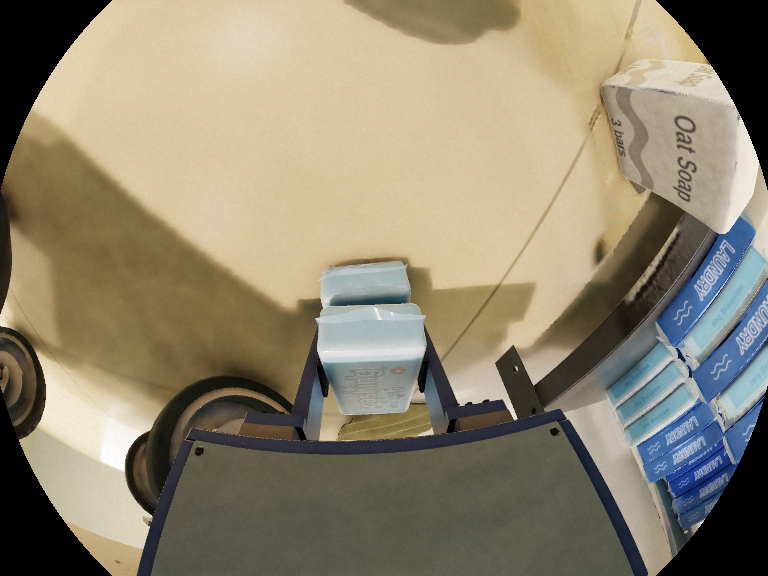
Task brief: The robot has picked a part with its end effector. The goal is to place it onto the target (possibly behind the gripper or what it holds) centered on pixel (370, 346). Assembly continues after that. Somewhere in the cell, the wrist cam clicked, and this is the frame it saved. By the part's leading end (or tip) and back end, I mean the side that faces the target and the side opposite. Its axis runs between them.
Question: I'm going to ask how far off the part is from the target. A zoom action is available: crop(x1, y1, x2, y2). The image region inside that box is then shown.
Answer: crop(270, 260, 440, 430)
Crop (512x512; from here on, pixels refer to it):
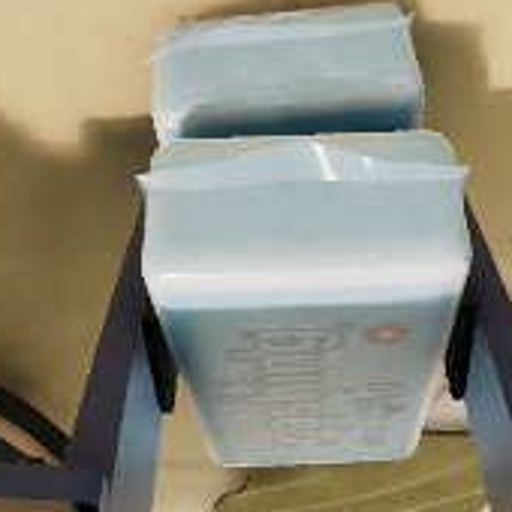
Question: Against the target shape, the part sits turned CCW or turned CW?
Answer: CW
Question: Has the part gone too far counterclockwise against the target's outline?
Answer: No
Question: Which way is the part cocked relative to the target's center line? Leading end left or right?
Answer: right
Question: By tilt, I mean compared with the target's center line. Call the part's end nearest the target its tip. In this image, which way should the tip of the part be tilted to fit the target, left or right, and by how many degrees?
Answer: Left, 4 degrees
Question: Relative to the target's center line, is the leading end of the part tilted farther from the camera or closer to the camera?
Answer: closer
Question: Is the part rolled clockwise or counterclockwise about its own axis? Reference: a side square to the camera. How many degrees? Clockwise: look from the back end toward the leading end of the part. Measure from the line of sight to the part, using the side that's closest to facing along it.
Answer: 0 degrees
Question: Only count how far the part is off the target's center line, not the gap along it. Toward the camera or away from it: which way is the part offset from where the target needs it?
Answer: Toward
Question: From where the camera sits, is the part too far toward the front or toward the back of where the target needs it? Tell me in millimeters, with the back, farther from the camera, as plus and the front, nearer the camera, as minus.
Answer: -3.1 mm
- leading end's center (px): x=305, y=273
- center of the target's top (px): x=303, y=259
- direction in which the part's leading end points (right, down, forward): [-0.07, -0.72, 0.69]
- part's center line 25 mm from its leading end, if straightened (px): x=319, y=375
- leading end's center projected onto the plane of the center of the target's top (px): x=302, y=251
